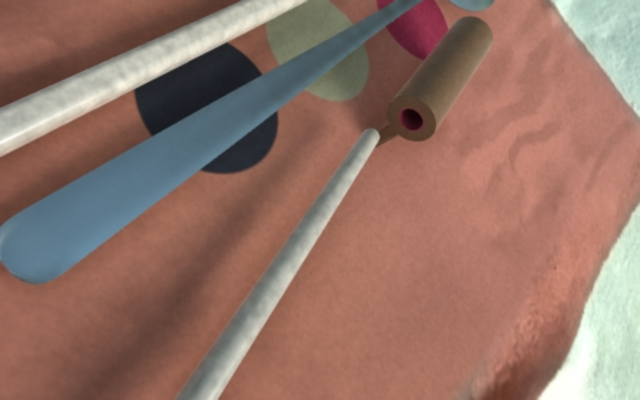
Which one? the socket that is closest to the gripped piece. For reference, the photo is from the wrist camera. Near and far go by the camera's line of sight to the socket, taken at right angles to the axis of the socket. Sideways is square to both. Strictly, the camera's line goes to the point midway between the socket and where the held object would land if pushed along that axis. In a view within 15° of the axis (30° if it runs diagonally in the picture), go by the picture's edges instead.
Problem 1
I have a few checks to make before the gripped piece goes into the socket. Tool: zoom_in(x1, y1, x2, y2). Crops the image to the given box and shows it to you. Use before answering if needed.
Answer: zoom_in(300, 90, 440, 230)
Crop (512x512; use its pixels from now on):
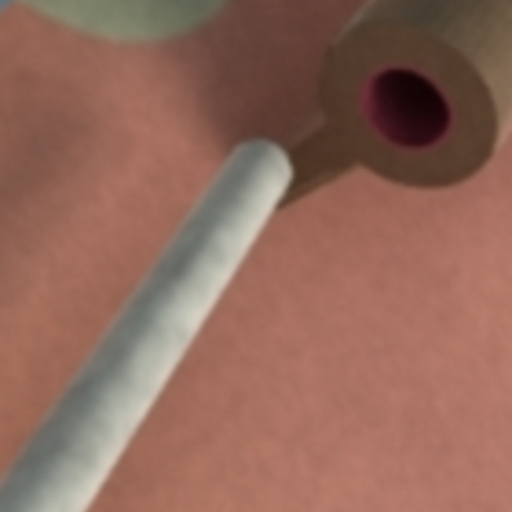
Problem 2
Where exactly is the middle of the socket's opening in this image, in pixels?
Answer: (406, 108)
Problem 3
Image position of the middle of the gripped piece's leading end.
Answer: (266, 159)
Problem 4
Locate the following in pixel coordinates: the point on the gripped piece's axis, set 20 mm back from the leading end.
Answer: (148, 336)
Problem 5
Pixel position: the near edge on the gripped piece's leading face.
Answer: (280, 140)
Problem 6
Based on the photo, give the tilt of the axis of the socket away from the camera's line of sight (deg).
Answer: 40
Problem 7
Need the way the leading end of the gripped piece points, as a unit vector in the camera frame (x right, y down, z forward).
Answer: [0.45, -0.66, 0.60]
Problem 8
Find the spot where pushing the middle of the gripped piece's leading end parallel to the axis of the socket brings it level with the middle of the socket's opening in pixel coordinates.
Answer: (310, 103)
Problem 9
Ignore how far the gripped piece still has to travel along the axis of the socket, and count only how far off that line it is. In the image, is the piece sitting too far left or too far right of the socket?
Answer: Left
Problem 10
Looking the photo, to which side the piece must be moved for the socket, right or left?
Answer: Right
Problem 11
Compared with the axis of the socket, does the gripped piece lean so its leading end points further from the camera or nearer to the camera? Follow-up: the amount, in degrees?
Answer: 0°
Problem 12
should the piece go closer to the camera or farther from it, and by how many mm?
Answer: closer to the camera, 5.1 mm
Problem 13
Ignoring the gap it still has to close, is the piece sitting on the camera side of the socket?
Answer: No
